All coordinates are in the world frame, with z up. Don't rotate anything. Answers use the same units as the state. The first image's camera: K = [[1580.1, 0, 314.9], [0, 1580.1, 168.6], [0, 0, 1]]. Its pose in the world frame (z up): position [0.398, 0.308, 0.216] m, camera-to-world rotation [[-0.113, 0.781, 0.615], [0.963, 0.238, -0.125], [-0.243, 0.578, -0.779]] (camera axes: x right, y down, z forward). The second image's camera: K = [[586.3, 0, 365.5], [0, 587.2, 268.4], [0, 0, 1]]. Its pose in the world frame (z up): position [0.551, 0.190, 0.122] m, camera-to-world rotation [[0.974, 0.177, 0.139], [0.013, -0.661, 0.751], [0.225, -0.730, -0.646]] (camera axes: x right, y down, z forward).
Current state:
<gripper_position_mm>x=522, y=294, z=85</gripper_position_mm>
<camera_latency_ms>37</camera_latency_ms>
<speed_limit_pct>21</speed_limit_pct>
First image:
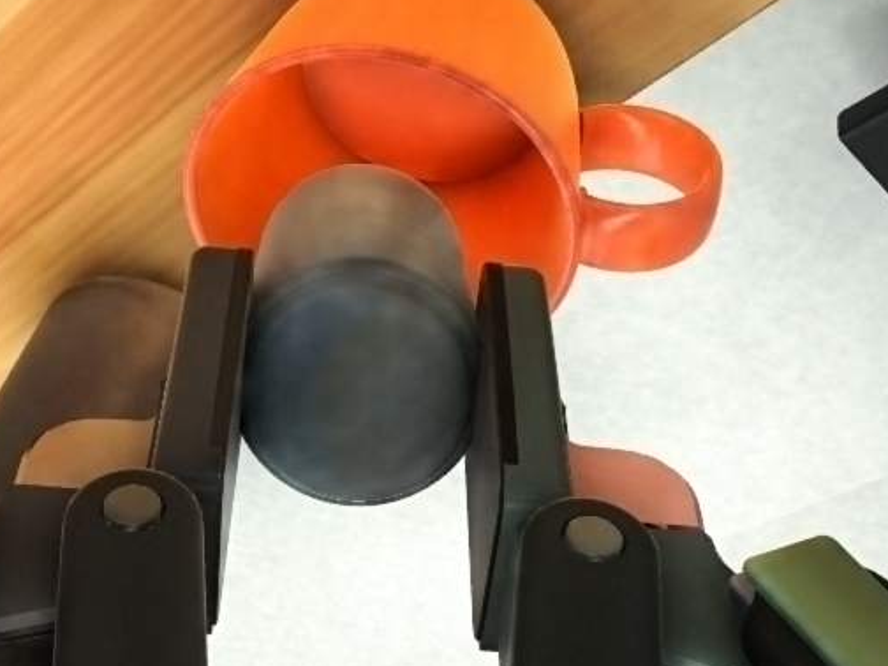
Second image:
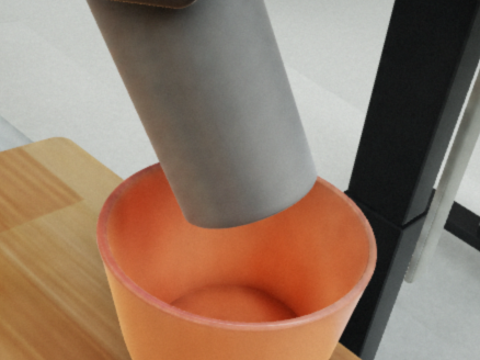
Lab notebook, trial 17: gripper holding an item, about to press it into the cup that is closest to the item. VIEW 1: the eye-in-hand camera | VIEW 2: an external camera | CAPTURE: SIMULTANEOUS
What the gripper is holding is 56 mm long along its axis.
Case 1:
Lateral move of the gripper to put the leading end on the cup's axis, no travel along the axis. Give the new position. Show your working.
Now at x=522, y=294, z=85
Move by x=-1, y=0, z=0
x: 522 - 1 = 521
y: 294 + 0 = 294
z: 85 + 0 = 85
So: x=521, y=294, z=85

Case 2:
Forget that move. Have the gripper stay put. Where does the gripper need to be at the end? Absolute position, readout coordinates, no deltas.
x=522, y=294, z=85
